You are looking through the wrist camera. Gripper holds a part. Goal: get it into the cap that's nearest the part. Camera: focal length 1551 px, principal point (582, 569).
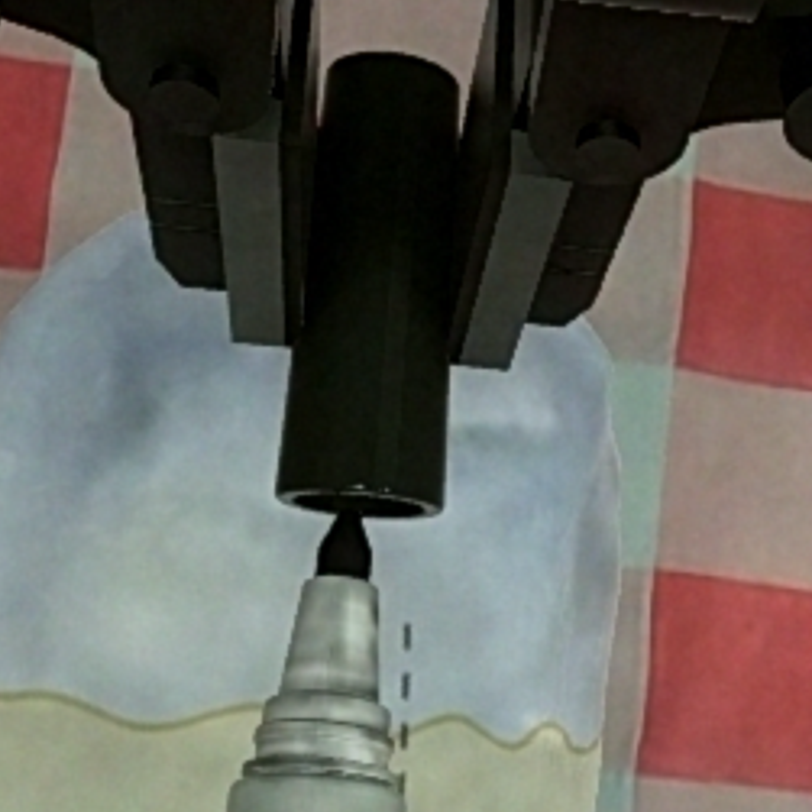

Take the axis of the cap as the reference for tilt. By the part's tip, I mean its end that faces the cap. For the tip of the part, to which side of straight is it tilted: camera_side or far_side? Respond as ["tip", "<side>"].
["tip", "far_side"]
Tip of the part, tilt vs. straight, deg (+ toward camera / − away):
-11°
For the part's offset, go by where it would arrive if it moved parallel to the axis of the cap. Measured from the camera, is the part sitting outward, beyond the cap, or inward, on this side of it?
Inward
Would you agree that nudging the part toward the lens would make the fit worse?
Yes
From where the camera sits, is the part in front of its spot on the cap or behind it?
in front
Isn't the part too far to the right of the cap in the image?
No
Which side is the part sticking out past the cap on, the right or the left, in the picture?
left
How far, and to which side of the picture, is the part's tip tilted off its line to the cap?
2° to the right
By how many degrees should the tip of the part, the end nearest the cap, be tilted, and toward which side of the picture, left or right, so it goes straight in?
2° to the left
